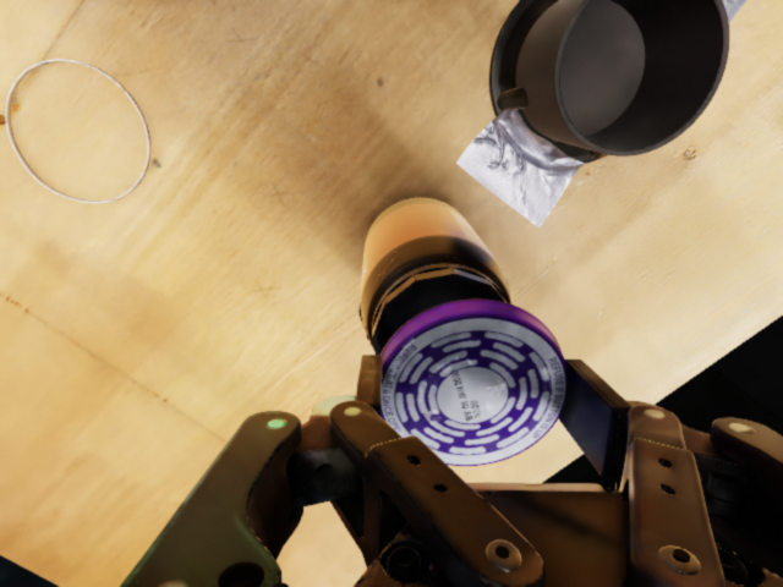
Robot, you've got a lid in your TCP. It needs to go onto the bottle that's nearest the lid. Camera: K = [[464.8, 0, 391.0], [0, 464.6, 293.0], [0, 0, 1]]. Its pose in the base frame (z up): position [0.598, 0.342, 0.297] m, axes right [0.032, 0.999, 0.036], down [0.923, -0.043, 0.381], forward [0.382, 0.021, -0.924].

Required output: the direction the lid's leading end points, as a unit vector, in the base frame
[-0.07, 0.03, -1.00]

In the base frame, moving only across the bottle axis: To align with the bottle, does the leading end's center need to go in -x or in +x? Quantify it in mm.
-x, 1 mm

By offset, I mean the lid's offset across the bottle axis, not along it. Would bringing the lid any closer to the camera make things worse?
No

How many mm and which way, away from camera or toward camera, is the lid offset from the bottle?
3 mm away from the camera.

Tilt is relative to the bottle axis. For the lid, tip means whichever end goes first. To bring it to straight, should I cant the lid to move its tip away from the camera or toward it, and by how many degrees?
Tip away from the camera, 4°

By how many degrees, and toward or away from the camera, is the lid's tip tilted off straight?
4 degrees, toward the camera.

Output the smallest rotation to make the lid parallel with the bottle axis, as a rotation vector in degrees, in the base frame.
[-2, -4, 0]
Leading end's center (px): (468, 381)
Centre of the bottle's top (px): (445, 342)
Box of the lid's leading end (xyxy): [375, 298, 562, 450]
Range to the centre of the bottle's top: 19.2 cm
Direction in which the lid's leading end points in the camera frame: [-0.01, -0.45, 0.89]
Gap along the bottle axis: 26 mm
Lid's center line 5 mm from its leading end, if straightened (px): (471, 389)
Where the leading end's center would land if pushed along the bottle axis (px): (456, 345)
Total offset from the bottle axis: 5 mm
